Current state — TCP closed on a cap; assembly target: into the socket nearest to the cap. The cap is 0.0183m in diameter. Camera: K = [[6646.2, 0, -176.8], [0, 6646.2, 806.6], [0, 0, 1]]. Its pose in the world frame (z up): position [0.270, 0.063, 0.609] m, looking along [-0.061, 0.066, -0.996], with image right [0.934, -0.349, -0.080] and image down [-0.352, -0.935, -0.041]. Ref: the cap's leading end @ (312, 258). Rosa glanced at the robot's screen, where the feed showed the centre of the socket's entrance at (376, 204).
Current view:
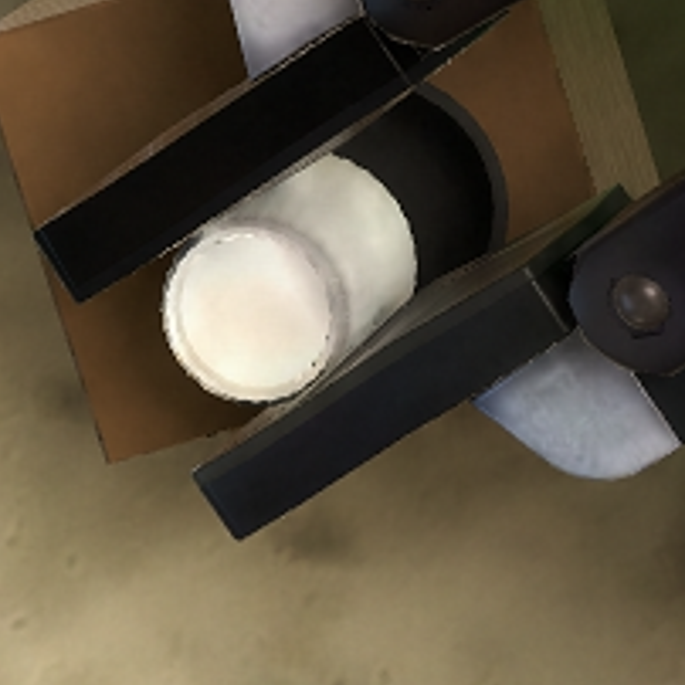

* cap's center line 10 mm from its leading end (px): (281, 285)
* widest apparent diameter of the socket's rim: 243 px
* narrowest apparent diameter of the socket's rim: 228 px
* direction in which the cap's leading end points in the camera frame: [0.32, -0.30, 0.90]
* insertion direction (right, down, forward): [0.29, -0.28, 0.91]
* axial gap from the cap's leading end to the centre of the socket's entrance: 7.9 mm
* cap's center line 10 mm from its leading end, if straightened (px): (284, 283)
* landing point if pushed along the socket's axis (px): (333, 238)
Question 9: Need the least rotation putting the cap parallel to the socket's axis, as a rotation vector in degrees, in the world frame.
[0, 2, 0]
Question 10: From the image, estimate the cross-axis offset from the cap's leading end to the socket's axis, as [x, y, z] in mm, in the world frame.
[4.3, 1.1, 1.7]
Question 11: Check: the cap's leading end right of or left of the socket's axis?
left
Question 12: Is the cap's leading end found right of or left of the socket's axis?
left
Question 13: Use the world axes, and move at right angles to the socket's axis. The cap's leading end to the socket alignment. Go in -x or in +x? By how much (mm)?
+x, 4.3 mm
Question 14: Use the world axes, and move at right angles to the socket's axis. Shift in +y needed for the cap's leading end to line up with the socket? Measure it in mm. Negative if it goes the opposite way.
+1.1
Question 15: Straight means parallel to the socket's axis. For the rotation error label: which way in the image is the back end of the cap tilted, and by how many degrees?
Left, 2°
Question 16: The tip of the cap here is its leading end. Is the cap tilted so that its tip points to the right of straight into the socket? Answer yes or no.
yes
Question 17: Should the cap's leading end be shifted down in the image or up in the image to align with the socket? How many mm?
up, 3.1 mm
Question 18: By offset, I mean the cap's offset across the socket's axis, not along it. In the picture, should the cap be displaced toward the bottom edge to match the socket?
No
